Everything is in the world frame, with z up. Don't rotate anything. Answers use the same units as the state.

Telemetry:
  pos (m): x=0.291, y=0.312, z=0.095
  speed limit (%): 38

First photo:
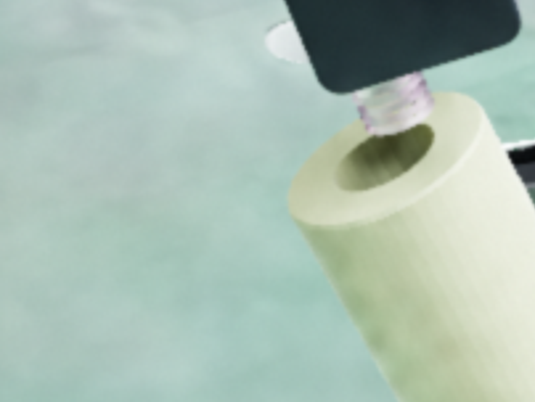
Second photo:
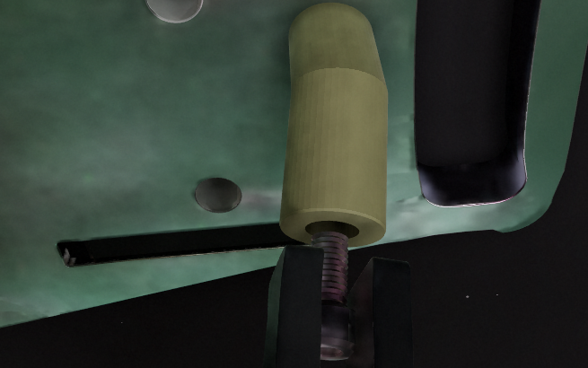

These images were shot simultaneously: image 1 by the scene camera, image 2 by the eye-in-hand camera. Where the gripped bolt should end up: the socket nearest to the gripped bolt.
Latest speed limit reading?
38%
